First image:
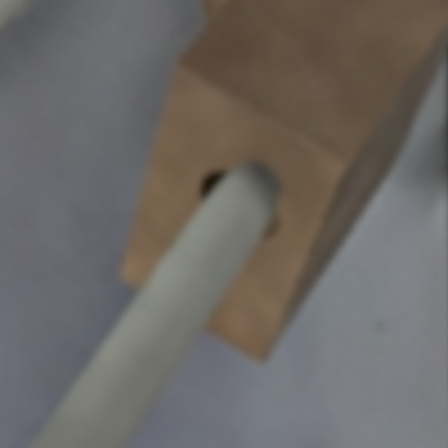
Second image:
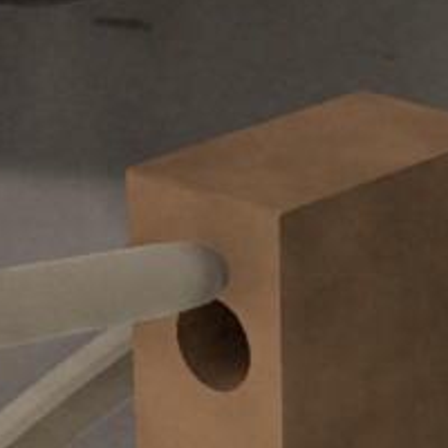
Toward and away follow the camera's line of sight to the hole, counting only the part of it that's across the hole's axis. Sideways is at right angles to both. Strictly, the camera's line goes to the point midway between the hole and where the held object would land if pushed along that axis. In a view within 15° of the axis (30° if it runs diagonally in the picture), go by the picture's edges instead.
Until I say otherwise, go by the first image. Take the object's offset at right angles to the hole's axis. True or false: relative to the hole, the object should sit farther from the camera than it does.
True

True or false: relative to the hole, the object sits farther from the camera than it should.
False

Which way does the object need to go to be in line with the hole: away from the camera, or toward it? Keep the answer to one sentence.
It needs to go away from the camera.

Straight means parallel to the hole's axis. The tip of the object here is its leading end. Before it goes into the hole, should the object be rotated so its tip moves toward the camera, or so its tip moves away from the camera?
It should be rotated so its tip moves toward the camera.

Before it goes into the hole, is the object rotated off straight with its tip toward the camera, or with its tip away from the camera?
It's rotated with its tip away from the camera.
